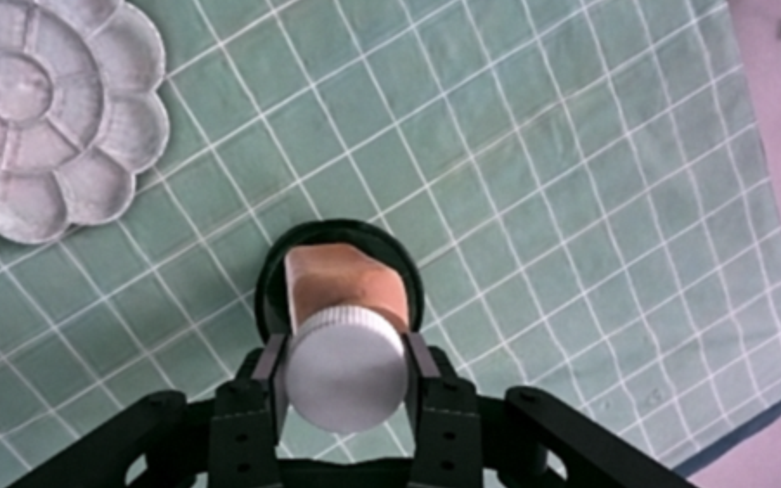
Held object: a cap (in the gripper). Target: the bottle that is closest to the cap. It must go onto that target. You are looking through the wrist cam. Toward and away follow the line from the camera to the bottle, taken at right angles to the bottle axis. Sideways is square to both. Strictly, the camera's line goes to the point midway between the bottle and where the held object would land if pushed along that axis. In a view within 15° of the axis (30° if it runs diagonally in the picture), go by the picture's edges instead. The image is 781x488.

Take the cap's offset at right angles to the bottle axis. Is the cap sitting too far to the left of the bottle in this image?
Yes
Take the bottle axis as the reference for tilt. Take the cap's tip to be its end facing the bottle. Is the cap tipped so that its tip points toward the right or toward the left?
Its tip points toward the right.
